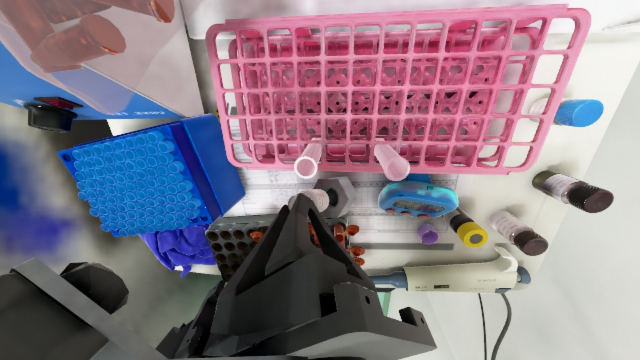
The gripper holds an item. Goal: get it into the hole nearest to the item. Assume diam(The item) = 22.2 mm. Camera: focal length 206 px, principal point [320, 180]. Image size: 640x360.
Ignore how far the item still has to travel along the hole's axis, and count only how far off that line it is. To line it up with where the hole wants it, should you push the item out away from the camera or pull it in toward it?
Pull in
